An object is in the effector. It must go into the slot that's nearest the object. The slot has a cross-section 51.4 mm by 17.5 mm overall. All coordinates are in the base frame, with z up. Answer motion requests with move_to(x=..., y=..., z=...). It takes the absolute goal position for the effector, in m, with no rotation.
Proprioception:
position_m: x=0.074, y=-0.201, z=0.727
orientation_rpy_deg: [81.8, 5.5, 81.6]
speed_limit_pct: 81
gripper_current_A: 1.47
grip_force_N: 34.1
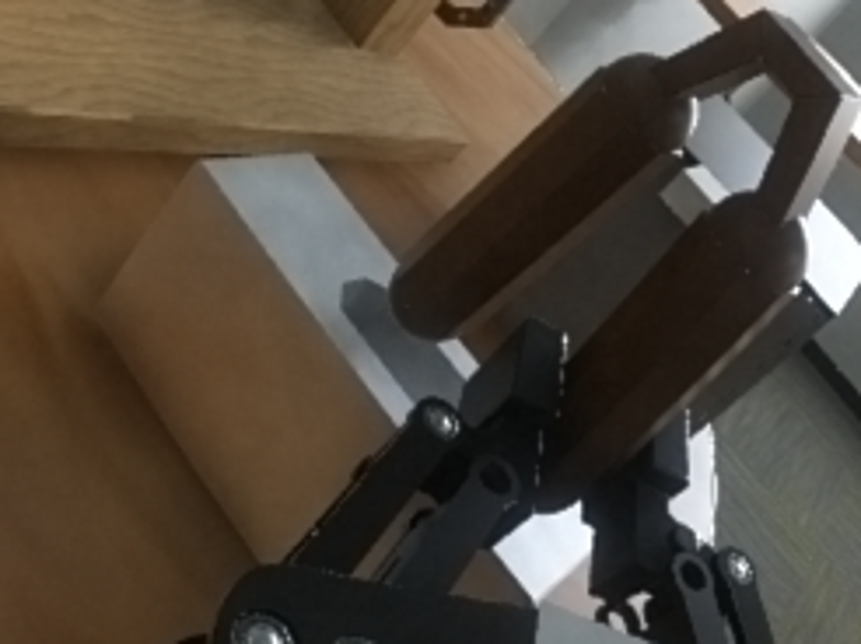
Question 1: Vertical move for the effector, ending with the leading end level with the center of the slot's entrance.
move_to(x=0.074, y=-0.201, z=0.723)
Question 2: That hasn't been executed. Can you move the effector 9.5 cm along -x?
move_to(x=-0.021, y=-0.201, z=0.727)
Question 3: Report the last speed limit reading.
81%
